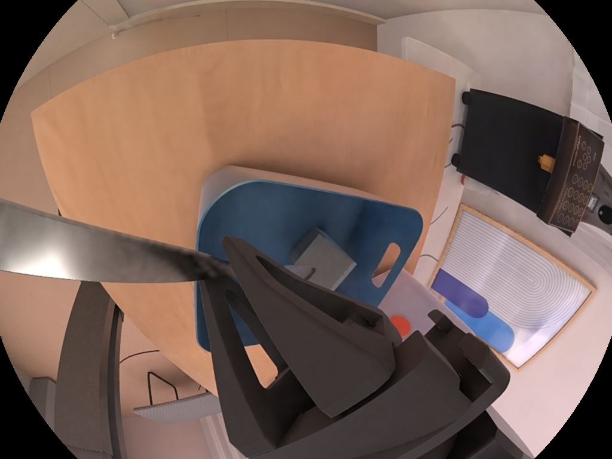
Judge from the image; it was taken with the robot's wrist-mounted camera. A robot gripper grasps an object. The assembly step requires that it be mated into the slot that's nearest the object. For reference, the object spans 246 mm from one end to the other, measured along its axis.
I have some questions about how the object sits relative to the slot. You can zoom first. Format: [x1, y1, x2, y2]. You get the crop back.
[270, 210, 370, 310]
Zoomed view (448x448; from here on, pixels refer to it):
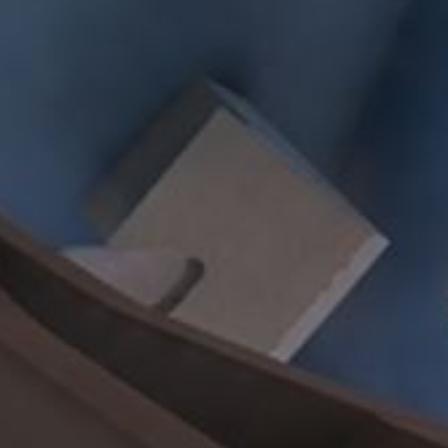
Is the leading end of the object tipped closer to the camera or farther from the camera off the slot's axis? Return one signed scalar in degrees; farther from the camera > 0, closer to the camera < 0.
-1
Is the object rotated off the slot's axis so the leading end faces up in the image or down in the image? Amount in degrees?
Up, 1°
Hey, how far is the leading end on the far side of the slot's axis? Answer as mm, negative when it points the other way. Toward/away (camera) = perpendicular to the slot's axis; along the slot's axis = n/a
-8
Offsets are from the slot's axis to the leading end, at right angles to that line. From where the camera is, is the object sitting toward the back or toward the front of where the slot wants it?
front
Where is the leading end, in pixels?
(168, 280)
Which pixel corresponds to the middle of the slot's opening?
(177, 286)
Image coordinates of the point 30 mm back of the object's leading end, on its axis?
(112, 279)
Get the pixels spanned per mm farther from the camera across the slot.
4.1
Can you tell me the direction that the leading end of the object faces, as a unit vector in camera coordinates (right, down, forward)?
[0.32, 0.19, 0.93]
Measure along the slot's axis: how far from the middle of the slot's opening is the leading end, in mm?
34 mm
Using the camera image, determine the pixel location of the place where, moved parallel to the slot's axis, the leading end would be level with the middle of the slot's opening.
(212, 282)
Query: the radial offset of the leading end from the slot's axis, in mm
8 mm
